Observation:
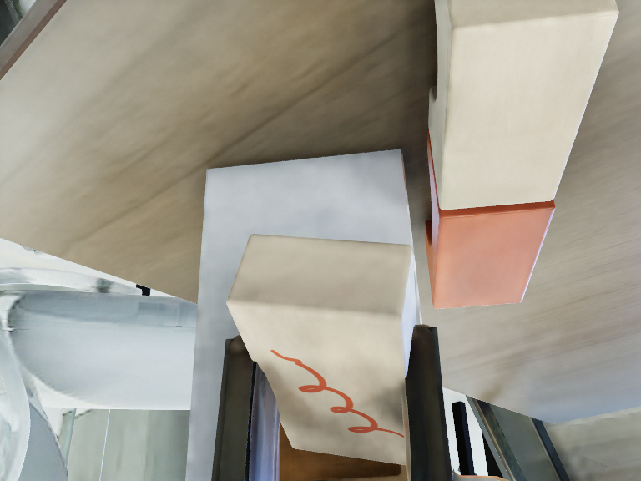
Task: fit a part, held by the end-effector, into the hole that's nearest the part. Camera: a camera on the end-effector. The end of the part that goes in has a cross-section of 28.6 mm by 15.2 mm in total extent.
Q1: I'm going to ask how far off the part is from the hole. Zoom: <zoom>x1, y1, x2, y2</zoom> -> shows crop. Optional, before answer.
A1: <zoom>180, 171, 490, 481</zoom>
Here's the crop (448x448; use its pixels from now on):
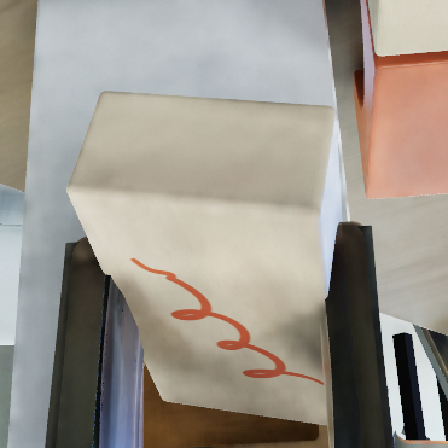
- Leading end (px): (256, 369)
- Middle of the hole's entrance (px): (219, 388)
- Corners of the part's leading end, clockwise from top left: (181, 315), (350, 337), (339, 429), (160, 402)
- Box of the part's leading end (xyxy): [160, 315, 350, 429]
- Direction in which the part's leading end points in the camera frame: [0.15, 0.63, 0.76]
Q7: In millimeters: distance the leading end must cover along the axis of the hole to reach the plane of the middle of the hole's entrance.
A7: Hard to tell from nearly end-on: probably 0 to 9 mm. A look from the side would settle it.
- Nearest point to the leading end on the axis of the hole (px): (217, 384)
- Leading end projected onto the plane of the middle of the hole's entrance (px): (257, 373)
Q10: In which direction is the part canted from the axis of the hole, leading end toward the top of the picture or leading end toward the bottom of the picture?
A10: Down
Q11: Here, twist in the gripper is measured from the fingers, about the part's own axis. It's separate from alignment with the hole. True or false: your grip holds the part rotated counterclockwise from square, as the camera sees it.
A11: False
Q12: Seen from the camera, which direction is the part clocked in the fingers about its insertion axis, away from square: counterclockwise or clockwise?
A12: clockwise
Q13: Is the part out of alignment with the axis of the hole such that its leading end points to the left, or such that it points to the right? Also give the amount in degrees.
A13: 1 degree right
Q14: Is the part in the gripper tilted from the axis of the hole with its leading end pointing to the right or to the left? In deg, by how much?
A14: 1 degree right
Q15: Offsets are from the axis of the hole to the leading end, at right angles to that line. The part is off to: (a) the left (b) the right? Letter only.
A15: b
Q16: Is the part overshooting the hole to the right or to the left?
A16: right
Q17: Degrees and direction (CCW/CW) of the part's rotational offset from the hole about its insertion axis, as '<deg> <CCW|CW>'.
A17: 12 CW
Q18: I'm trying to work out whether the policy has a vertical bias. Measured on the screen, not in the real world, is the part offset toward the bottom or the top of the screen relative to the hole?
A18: Top
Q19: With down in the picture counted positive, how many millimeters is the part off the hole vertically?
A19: -2.2 mm
